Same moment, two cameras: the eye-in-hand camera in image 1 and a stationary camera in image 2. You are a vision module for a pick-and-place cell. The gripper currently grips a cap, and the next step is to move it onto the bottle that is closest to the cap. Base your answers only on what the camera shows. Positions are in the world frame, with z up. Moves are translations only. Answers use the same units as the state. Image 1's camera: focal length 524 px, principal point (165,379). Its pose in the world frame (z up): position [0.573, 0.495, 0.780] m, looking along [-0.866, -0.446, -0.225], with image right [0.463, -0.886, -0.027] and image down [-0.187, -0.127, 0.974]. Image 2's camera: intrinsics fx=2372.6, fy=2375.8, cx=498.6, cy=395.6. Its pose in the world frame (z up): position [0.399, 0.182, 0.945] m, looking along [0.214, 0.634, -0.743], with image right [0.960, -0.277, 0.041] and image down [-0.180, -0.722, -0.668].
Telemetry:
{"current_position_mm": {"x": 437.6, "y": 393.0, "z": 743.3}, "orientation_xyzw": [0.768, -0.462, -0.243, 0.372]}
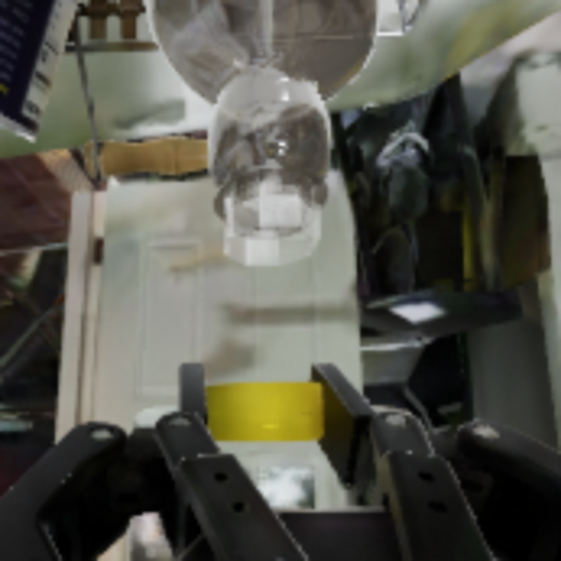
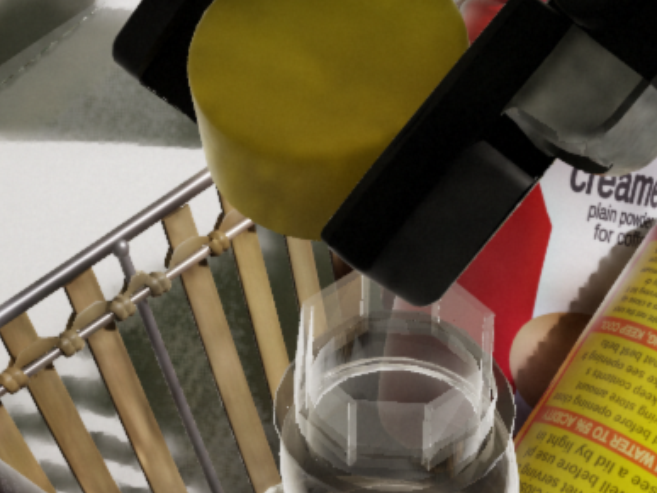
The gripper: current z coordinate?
743.3
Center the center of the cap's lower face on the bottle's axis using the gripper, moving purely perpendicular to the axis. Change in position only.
{"x": 8.1, "y": 2.3, "z": 0.0}
